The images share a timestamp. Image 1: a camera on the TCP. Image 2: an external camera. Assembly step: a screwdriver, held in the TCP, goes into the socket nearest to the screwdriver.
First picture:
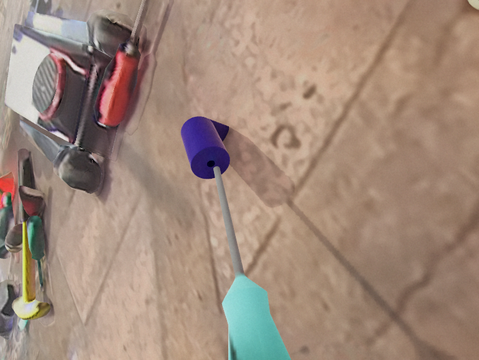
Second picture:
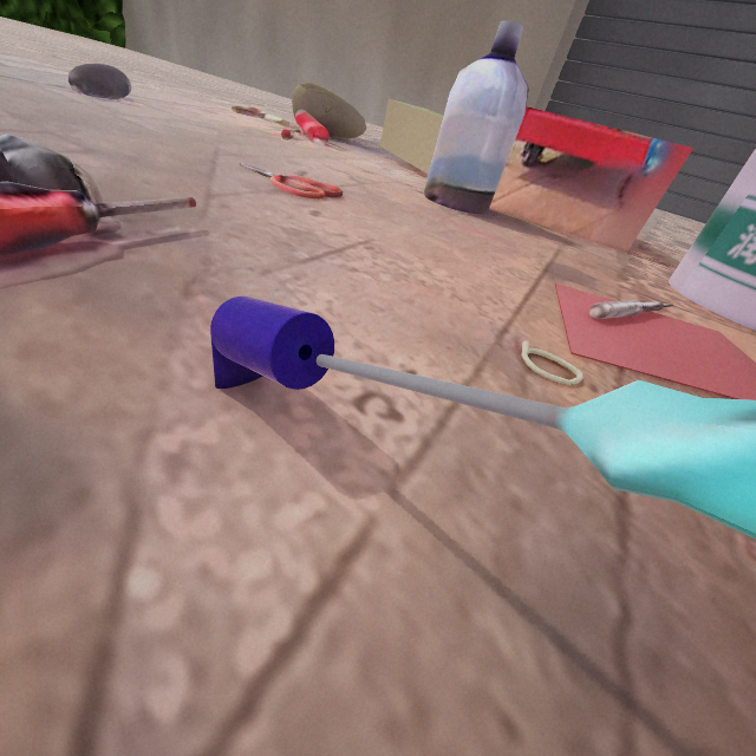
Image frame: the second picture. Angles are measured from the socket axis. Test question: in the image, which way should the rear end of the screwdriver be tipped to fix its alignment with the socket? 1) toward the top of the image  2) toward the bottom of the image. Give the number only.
2
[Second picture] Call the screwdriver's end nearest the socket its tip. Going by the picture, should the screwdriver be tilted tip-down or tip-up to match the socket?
tip-up
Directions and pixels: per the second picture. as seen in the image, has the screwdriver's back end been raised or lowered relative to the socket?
it's been raised.
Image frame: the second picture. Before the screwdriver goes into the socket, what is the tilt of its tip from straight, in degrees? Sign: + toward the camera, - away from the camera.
-6.2°
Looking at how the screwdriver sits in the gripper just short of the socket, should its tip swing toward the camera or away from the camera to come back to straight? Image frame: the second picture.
Its tip should swing 6.2° toward the camera.
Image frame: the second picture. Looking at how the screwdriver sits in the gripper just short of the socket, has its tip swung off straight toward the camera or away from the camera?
Its tip has swung 6.2° away from the camera.
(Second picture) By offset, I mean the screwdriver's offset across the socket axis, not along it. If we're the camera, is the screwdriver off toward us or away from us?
away from us
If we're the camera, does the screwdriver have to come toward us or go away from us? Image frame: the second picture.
toward us
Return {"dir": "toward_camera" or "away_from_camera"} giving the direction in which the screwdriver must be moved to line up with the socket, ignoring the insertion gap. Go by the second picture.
{"dir": "toward_camera"}
